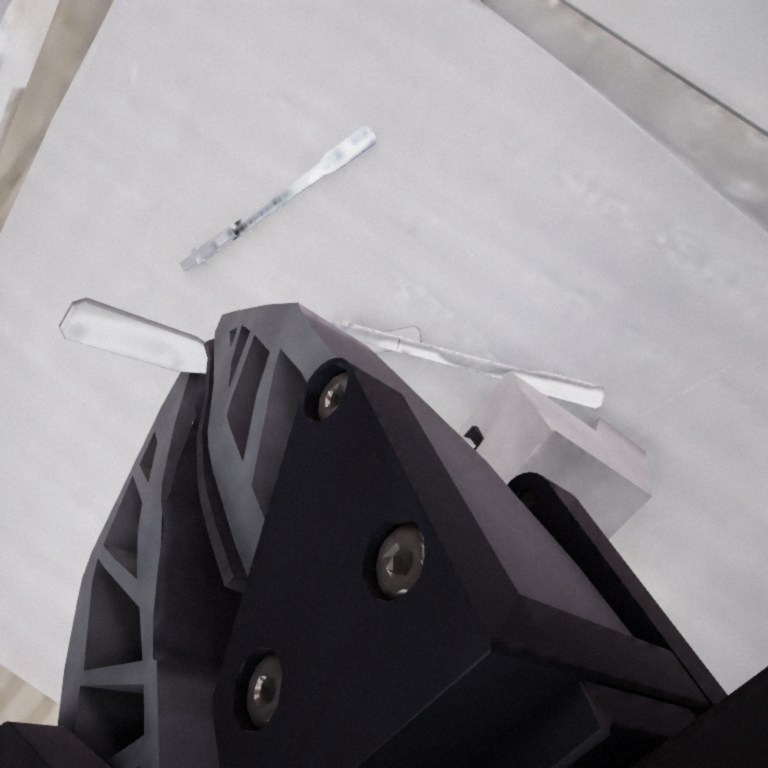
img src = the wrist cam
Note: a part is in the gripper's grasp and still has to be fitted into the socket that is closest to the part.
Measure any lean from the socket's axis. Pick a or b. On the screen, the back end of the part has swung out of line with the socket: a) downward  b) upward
a
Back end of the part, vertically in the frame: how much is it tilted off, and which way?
8.7°, down
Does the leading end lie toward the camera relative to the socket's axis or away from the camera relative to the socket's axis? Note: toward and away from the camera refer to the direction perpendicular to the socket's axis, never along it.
toward
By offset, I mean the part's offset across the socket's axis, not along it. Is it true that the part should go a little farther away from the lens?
Yes
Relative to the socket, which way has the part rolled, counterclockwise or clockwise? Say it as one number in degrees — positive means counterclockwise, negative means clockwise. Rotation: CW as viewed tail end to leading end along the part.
-2.2
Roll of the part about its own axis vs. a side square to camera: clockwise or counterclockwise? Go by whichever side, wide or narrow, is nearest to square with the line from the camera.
clockwise
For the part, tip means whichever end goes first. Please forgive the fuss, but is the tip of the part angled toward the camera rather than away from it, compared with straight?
No
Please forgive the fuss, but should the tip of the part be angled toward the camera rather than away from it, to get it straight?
Yes
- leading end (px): (468, 447)
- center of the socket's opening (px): (464, 448)
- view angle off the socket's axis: 59.3°
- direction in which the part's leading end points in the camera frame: [0.68, 0.26, 0.69]
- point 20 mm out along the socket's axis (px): (407, 413)
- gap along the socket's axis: 2.9 mm
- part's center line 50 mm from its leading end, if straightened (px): (310, 349)
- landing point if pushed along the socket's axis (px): (476, 452)
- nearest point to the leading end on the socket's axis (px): (456, 443)
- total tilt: 23.5°
